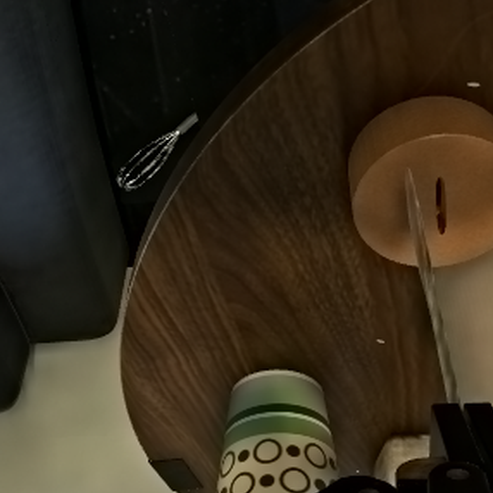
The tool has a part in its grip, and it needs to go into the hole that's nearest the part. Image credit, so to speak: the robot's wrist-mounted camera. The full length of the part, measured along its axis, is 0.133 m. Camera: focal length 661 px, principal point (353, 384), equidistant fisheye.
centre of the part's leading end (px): (411, 202)
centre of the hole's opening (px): (441, 206)
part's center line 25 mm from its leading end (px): (419, 237)
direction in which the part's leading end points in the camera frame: [-0.05, -0.72, 0.69]
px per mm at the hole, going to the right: 2.5
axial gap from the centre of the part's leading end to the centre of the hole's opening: 8.2 mm
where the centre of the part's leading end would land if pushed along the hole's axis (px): (408, 188)
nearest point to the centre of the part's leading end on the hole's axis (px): (444, 220)
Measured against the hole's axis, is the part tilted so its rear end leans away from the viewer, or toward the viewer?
toward
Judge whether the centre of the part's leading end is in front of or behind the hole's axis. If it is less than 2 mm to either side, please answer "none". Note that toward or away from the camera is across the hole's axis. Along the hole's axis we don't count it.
in front
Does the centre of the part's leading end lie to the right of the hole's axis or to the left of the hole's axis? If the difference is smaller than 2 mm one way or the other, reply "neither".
left
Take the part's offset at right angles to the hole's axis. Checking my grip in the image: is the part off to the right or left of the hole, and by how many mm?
Left, 11.2 mm
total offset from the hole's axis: 17.3 mm
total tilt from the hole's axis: 9.8°
